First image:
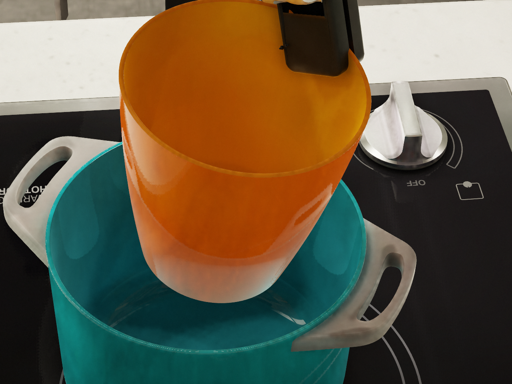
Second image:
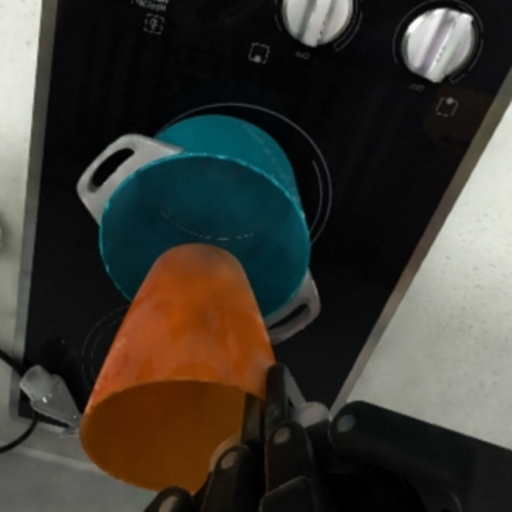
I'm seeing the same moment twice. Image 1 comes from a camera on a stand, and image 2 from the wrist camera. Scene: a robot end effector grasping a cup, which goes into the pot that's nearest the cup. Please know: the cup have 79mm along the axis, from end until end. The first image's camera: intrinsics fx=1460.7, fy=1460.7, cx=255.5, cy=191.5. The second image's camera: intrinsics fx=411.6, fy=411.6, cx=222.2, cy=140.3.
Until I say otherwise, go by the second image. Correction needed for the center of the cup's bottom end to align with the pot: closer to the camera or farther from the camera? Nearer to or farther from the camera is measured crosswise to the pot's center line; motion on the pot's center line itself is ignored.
Closer

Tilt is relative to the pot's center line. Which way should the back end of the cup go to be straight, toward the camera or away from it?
Toward the camera, by 6°.

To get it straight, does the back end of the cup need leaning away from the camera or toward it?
Toward the camera

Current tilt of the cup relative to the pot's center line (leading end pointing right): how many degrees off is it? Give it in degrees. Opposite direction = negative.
-5
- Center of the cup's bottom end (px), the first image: (214,246)
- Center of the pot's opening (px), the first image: (206,230)
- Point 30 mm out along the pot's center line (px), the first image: (206,167)
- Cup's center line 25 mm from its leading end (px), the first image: (223,198)
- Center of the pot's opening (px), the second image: (202,250)
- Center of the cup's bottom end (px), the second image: (198,278)
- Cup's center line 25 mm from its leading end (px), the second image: (195,318)
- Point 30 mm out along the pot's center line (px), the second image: (194,290)
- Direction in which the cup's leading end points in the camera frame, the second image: [0.00, -0.47, 0.88]
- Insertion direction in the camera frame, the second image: [0.08, -0.37, 0.93]
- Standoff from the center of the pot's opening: 6 mm
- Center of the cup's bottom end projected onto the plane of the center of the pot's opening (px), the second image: (199,271)
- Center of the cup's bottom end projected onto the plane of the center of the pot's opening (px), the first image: (213,257)
